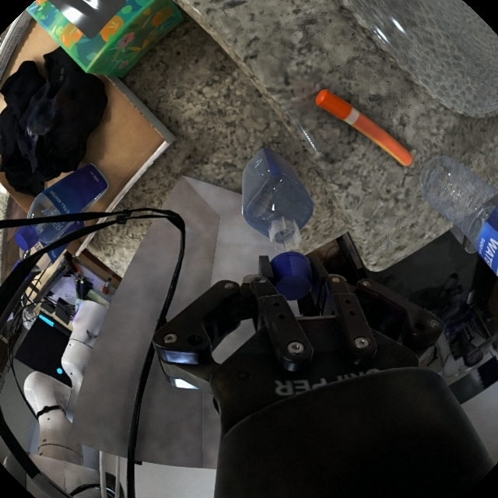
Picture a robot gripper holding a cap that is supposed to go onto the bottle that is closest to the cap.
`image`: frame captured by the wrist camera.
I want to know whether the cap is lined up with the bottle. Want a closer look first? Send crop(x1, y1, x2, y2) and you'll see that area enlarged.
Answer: crop(240, 200, 340, 300)
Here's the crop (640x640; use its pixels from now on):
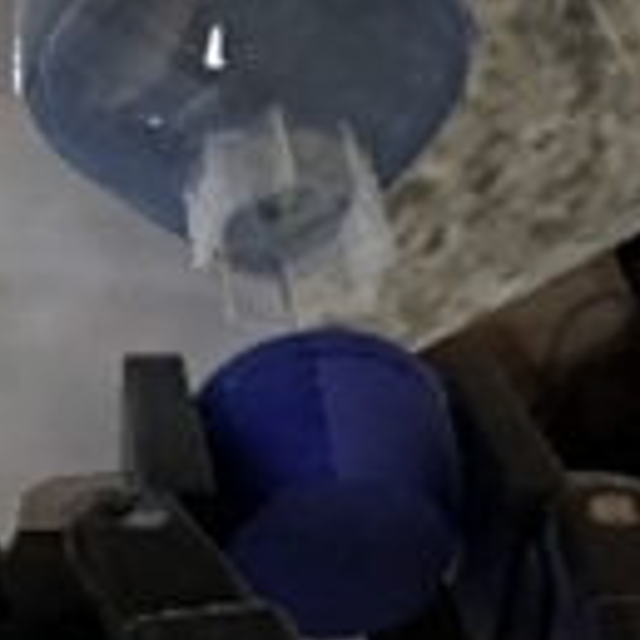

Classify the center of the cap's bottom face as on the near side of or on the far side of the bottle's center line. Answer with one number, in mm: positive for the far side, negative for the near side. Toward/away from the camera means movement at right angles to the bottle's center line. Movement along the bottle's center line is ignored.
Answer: 5

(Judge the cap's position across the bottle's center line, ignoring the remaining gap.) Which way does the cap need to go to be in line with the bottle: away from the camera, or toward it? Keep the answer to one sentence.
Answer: It needs to go toward the camera.

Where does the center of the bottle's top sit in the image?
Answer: [298, 259]

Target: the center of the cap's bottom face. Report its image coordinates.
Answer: [314, 431]

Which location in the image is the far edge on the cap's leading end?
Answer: [333, 524]

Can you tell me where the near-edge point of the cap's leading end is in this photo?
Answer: [291, 327]

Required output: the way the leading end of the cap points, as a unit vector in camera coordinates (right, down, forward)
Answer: [0.01, -0.60, 0.80]

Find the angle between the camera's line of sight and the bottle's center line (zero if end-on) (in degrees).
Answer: 38

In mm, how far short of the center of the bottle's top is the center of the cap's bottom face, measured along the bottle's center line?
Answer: 26 mm

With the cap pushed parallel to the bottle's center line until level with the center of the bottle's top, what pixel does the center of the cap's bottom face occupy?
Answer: [285, 291]
